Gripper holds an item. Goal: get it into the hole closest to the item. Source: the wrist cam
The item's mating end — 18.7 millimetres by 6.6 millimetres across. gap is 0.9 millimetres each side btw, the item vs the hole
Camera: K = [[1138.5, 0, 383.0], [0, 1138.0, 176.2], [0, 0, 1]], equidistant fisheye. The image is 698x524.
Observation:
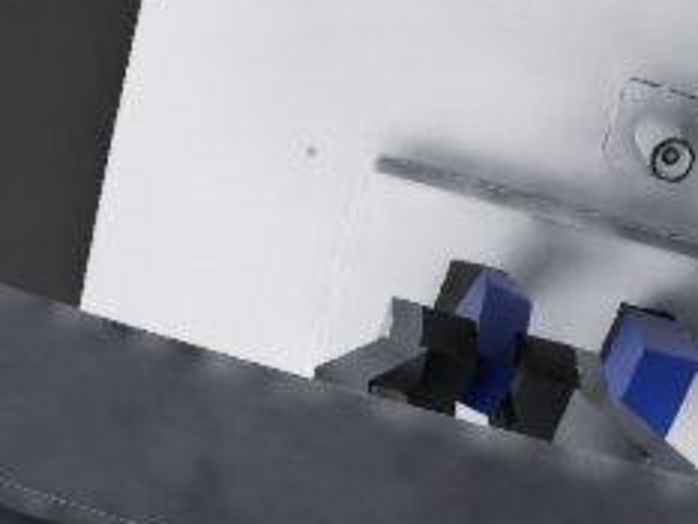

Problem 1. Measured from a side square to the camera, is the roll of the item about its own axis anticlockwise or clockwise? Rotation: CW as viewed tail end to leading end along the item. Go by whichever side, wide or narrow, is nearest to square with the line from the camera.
Clockwise
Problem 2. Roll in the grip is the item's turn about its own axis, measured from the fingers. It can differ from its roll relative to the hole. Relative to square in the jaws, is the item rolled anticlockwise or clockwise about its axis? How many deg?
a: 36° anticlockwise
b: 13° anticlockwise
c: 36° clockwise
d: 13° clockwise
d
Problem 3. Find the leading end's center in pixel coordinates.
(475, 311)
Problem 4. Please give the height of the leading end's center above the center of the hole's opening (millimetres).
6.7 mm
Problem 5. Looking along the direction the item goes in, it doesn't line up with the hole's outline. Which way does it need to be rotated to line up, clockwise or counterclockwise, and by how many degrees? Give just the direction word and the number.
counterclockwise 14
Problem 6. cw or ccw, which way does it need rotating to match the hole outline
ccw
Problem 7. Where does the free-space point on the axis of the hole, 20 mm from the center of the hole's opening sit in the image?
(467, 369)
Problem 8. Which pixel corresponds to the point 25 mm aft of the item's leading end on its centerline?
(480, 378)
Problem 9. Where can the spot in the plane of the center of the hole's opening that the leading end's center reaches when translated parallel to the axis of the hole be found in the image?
(473, 295)
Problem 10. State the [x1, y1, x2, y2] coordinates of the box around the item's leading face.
[435, 264, 516, 356]
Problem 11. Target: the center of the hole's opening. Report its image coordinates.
(462, 318)
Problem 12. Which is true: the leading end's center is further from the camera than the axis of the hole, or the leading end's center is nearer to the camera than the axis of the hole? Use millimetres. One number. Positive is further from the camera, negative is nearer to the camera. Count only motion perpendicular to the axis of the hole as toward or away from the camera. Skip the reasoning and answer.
-4.8
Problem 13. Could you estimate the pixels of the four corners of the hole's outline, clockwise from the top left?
(457, 267), (499, 278), (467, 366), (426, 356)
